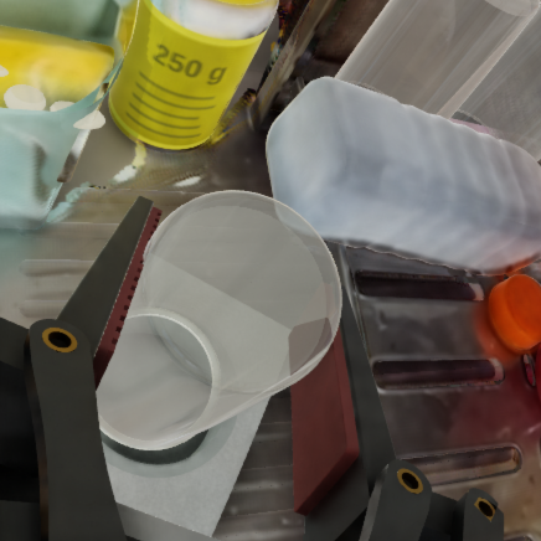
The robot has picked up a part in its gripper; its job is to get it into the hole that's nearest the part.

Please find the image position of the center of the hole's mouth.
[155, 388]
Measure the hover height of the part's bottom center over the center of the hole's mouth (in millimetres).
4.9
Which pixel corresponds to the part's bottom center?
[149, 378]
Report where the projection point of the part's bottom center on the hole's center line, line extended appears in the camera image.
[158, 385]
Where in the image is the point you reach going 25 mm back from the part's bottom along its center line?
[161, 367]
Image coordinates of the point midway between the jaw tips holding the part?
[228, 274]
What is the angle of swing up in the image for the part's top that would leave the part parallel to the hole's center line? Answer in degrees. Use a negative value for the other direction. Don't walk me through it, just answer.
7
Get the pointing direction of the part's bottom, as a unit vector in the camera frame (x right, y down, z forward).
[-0.13, 0.29, 0.95]
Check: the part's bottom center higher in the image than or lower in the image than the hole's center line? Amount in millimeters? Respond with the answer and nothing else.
3.0 mm higher
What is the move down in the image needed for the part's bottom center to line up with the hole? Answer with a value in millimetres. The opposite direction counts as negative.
3.0
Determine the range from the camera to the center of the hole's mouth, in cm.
27.6 cm
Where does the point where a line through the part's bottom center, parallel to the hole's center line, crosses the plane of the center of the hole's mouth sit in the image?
[146, 381]
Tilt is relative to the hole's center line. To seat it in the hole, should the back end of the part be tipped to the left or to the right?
right
